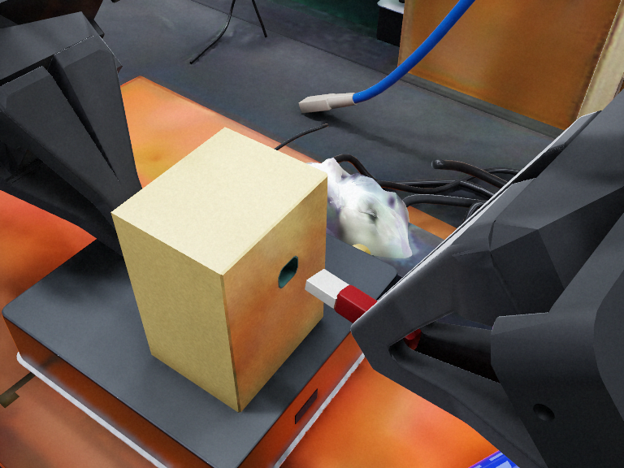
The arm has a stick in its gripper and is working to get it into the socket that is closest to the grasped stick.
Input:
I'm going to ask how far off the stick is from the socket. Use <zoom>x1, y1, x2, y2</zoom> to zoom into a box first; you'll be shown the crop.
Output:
<zoom>260, 210, 390, 340</zoom>
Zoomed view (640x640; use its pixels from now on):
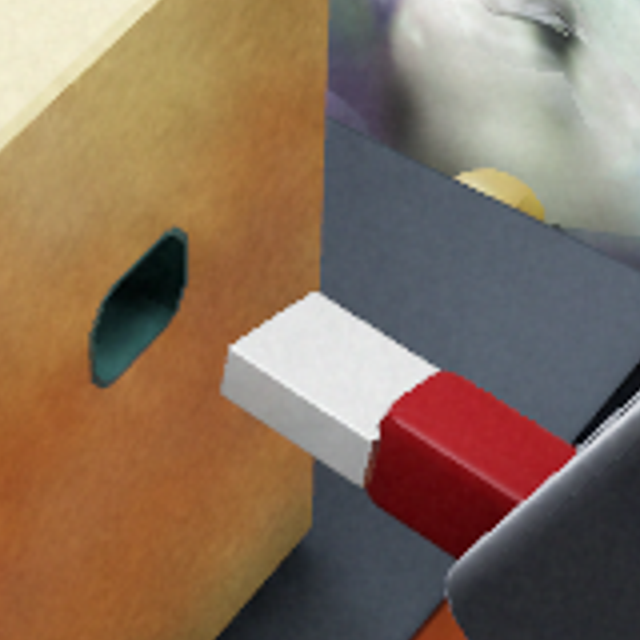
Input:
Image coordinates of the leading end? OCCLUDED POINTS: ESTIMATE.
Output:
(266, 340)
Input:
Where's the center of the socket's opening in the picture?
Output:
(139, 308)
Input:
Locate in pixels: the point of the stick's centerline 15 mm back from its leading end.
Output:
(474, 477)
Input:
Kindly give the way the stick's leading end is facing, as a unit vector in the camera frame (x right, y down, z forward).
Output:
[-0.76, -0.47, 0.45]
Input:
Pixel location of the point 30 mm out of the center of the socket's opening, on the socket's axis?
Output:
(576, 542)
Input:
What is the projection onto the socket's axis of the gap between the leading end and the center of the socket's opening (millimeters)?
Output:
9.4 mm
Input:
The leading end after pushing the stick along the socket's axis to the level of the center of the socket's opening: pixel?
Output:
(133, 270)
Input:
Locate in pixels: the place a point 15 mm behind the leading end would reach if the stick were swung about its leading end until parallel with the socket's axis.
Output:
(489, 459)
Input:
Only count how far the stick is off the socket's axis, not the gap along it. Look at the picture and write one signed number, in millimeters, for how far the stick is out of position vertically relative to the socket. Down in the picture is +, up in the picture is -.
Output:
-1.8 mm
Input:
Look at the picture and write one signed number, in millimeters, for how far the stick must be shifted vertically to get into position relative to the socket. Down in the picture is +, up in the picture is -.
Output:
+1.8 mm
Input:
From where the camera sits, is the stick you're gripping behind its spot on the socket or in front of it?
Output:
In front
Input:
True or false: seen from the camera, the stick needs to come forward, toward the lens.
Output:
False
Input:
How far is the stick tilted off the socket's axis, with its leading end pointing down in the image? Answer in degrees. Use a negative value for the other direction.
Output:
-4.7
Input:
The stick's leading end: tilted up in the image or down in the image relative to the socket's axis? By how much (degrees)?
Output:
up, 4.7 degrees
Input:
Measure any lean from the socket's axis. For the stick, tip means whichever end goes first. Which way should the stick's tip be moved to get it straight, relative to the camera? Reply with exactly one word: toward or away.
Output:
toward
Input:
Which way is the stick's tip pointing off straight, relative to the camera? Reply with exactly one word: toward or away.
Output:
away
